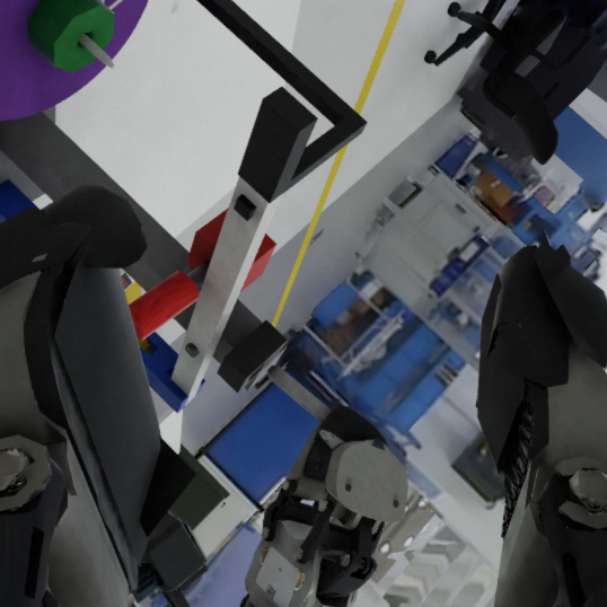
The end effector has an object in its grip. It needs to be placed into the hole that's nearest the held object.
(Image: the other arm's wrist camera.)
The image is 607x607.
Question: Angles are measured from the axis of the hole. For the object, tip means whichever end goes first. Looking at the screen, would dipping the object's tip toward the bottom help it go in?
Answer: No
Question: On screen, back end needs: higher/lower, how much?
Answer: Lower, 4°
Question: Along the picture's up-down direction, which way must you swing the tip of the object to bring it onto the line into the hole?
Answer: Upward
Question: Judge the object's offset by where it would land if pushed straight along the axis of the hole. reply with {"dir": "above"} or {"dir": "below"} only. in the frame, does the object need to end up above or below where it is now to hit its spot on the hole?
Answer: {"dir": "below"}
